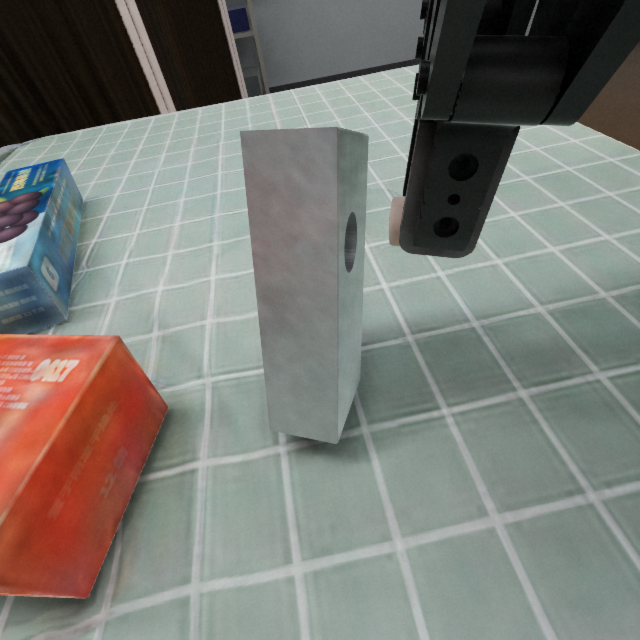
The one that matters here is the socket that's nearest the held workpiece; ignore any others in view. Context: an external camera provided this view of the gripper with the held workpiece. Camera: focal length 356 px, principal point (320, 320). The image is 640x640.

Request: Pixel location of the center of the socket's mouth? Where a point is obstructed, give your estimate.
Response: (351, 242)

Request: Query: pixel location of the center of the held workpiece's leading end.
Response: (391, 221)

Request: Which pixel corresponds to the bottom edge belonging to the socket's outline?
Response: (349, 272)

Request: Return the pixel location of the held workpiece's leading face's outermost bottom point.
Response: (389, 245)

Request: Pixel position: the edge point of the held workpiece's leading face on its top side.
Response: (393, 197)

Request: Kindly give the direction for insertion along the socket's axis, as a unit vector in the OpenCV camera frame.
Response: [-0.96, -0.11, 0.27]

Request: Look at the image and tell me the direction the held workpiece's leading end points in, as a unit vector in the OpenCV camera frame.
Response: [-0.96, -0.09, 0.28]

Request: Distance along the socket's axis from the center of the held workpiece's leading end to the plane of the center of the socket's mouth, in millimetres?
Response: 13.9 mm

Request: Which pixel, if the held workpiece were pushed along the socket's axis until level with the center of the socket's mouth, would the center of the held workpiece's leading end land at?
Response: (351, 220)

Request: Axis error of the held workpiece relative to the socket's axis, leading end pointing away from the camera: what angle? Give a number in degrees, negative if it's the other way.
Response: 0

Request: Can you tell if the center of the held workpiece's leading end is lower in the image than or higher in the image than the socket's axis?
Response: Higher

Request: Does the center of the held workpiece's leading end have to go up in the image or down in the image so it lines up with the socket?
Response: Down

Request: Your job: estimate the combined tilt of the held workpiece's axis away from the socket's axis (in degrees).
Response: 1
